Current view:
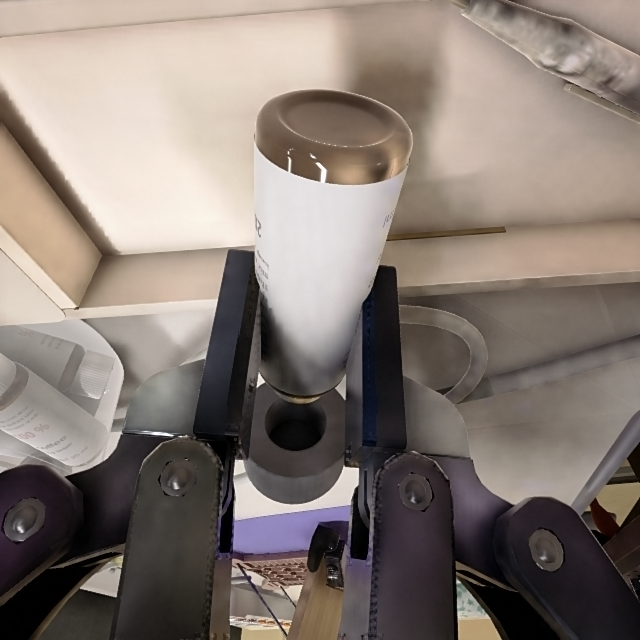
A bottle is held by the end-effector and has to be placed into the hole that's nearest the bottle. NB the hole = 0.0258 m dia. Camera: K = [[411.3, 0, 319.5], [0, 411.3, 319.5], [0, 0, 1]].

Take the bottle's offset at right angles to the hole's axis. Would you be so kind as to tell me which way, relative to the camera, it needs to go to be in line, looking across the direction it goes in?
Away from the camera
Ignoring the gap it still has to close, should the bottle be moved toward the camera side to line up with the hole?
No
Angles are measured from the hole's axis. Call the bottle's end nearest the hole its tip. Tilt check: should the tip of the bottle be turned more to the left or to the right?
right
